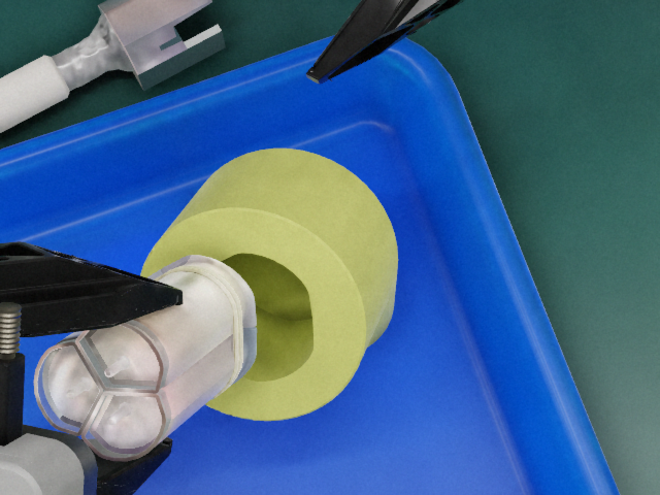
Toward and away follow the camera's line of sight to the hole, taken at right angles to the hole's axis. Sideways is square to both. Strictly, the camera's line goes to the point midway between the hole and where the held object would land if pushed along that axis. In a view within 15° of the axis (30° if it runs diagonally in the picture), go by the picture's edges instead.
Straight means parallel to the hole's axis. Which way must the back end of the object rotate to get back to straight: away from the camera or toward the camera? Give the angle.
Away from the camera, 10°
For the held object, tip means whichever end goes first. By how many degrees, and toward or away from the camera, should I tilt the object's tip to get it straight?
10 degrees, toward the camera.
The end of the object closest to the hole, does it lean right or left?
It leans right.
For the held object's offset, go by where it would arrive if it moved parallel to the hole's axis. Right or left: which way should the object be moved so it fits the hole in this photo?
right
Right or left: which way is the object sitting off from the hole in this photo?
left
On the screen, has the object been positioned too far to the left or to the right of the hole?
It has been positioned too far to the left.
